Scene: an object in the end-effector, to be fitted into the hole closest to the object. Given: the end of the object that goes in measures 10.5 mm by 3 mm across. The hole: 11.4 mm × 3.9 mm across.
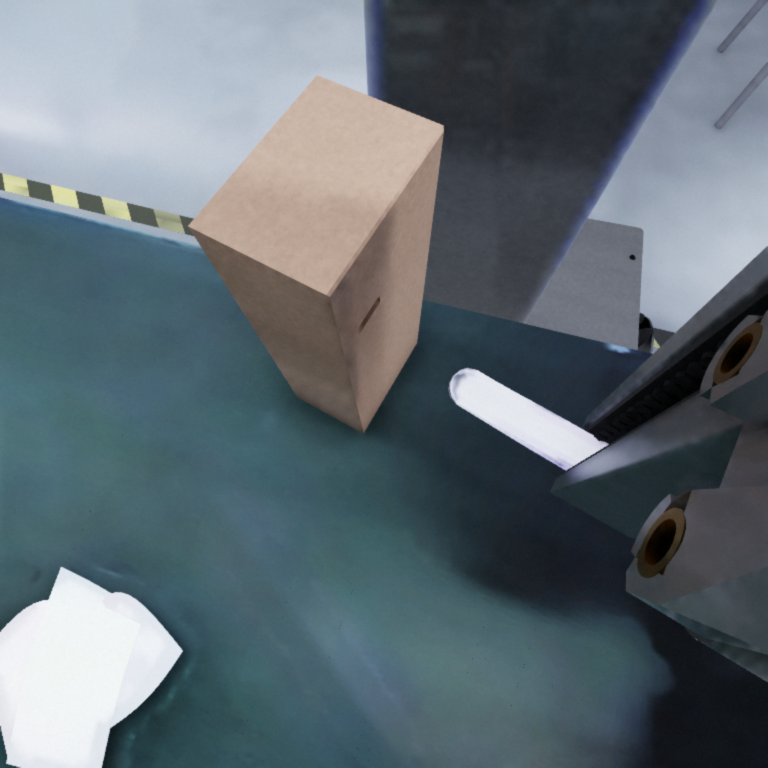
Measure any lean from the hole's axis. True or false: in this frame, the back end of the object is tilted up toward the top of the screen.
False
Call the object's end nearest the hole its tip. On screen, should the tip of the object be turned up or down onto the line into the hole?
down
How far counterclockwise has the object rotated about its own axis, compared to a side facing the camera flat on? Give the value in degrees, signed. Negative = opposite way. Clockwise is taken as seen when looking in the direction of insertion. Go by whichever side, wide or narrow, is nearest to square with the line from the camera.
-20
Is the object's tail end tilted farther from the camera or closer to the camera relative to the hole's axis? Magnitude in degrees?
farther, 8°
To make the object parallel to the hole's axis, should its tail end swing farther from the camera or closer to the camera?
closer
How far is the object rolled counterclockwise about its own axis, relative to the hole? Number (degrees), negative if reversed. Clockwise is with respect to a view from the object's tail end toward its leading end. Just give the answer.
2
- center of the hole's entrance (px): (369, 314)
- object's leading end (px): (452, 378)
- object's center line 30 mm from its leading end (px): (552, 436)
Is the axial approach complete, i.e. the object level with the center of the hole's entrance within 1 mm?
no
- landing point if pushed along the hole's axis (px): (361, 332)
